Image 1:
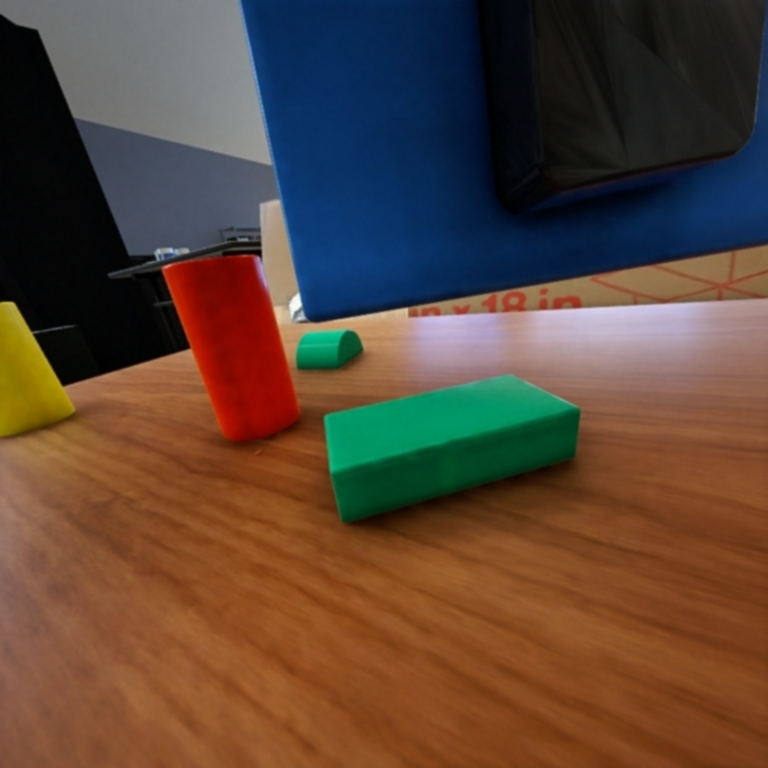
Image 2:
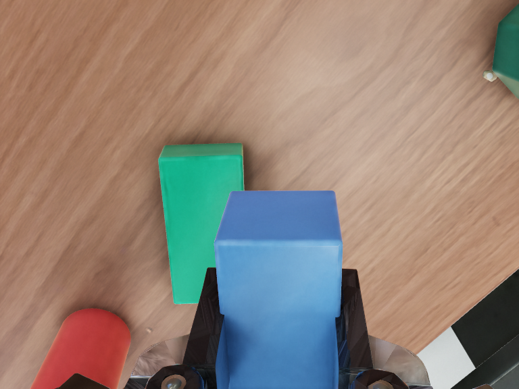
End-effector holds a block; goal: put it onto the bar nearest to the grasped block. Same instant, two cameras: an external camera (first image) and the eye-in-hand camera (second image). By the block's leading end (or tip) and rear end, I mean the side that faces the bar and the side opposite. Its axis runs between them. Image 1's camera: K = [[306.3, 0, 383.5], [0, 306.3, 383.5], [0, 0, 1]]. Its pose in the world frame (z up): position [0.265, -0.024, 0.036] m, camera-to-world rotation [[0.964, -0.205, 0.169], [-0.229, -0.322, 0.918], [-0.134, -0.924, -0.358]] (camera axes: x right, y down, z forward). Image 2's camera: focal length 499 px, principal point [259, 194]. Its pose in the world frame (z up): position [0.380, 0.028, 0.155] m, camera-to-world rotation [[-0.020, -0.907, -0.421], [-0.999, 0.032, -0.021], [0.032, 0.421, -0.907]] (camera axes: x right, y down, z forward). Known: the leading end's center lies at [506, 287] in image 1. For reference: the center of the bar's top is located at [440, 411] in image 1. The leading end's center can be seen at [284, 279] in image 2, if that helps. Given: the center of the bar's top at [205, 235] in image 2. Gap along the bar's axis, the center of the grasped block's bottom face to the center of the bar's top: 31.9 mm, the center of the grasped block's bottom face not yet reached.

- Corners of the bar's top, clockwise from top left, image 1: [322, 414], [510, 372], [584, 407], [328, 473]
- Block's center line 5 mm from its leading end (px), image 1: [504, 251]
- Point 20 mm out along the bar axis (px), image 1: [434, 336]
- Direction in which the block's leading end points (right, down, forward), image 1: [0.16, 0.95, 0.26]
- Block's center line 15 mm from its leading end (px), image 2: [282, 311]
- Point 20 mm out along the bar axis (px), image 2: [201, 266]
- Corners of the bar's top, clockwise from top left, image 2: [156, 157], [243, 155], [248, 303], [173, 305]
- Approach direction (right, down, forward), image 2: [-0.03, -0.42, 0.91]
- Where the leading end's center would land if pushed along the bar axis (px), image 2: [277, 228]
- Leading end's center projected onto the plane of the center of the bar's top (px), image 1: [505, 464]
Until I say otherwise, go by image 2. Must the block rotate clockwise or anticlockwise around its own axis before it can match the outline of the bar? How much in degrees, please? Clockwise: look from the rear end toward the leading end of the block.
1° clockwise
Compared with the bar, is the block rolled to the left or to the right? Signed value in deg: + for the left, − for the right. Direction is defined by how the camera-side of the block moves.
1
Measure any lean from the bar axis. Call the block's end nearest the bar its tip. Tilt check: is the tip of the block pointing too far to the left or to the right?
right
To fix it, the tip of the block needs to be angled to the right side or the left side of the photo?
It needs to be angled to the left side.
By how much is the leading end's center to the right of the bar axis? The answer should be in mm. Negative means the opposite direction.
26
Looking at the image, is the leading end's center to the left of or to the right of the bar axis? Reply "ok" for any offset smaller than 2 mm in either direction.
Right
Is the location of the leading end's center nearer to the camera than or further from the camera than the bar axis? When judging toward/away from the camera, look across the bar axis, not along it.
Nearer
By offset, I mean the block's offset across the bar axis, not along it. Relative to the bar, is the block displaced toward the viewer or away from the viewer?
Toward the viewer
